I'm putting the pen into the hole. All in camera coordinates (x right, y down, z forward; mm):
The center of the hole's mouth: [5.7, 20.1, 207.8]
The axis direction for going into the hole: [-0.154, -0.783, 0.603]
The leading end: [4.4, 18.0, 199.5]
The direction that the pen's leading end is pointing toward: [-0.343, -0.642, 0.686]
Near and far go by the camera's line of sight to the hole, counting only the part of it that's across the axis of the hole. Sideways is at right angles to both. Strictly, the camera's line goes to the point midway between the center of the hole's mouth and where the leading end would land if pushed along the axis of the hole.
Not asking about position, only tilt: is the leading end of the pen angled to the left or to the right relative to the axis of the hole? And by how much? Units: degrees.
Left, 12°
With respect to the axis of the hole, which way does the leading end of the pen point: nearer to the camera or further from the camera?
Further
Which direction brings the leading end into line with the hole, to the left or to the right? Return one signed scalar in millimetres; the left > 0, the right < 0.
-0.8
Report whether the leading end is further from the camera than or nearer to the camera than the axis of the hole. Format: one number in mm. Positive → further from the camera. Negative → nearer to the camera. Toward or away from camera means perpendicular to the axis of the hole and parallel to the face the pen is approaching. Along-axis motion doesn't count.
-8.1
